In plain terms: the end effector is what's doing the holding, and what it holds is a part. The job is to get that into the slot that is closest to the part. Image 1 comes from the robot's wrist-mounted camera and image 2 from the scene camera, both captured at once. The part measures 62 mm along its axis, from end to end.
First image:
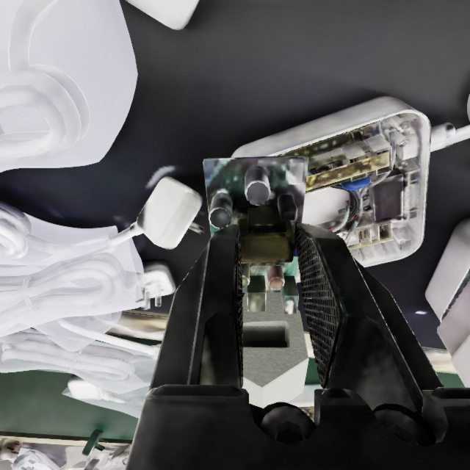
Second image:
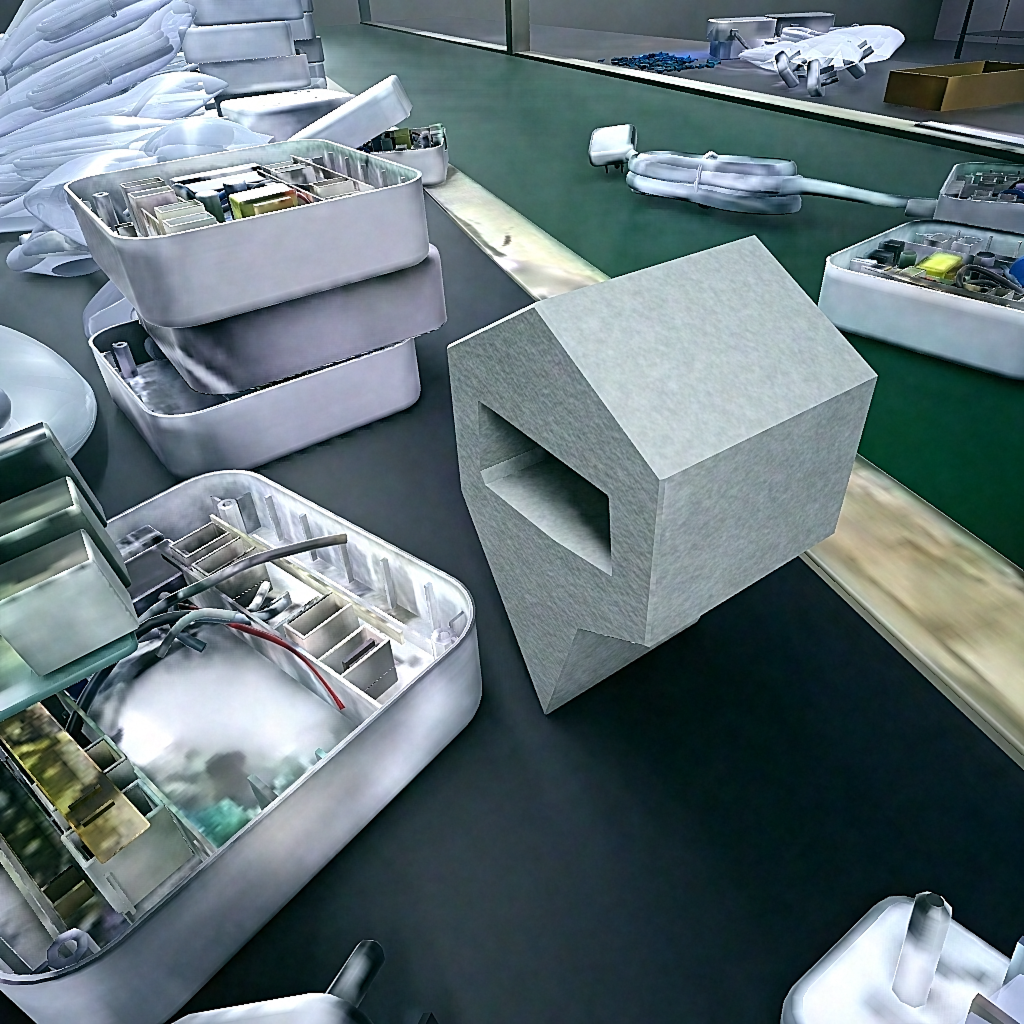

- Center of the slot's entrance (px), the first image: (259, 334)
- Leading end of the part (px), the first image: (256, 302)
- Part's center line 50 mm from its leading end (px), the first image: (256, 197)
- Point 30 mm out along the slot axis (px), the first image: (257, 306)
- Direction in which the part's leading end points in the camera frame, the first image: [0.04, 0.84, 0.55]
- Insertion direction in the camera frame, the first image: [0.08, 0.76, 0.64]
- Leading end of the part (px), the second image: (98, 525)
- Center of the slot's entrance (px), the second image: (538, 486)
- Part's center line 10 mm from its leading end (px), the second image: (8, 565)
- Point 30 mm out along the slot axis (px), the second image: (384, 554)
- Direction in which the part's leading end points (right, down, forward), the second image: [0.83, -0.45, 0.34]
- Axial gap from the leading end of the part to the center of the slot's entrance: 63.9 mm
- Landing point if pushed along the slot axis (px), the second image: (537, 368)
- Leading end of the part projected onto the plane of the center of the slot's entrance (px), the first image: (260, 369)
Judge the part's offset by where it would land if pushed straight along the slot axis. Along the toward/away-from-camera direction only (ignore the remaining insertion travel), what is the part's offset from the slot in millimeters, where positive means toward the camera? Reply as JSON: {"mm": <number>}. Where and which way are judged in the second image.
{"mm": 13.6}
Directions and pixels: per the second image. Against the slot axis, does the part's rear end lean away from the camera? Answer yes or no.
Yes
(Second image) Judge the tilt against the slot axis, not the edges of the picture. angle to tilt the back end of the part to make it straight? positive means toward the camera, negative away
+6°
